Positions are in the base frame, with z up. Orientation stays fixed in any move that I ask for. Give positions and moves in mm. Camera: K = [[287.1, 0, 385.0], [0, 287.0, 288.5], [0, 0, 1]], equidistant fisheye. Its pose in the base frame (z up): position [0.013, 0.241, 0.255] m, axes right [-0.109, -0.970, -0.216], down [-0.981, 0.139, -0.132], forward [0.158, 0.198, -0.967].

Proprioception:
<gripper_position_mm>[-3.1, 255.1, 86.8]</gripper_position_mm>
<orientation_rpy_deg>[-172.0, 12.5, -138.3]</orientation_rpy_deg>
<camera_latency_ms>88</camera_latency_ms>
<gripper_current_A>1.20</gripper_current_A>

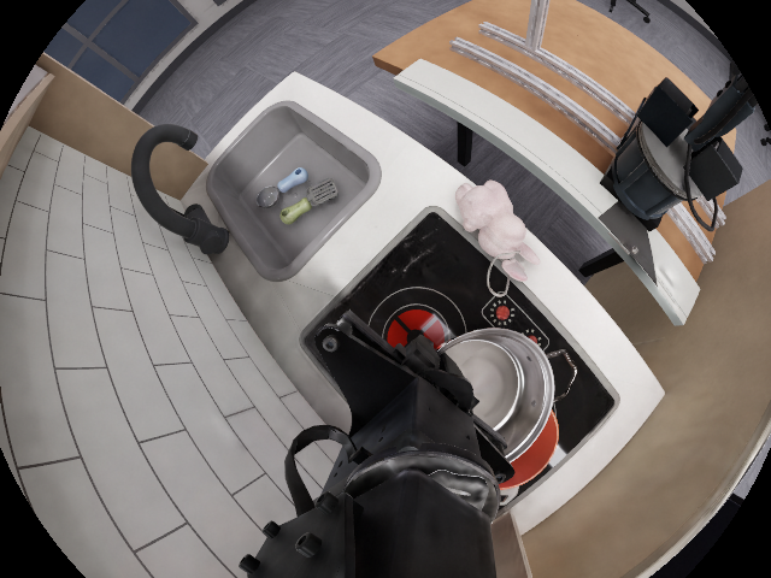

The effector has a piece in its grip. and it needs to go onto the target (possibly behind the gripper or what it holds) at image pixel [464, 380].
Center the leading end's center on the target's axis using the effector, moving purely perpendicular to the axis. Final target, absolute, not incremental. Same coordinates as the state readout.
[-4.1, 255.2, 86.8]

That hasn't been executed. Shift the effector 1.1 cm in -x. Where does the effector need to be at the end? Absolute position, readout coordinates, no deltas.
[-14.1, 255.1, 86.8]
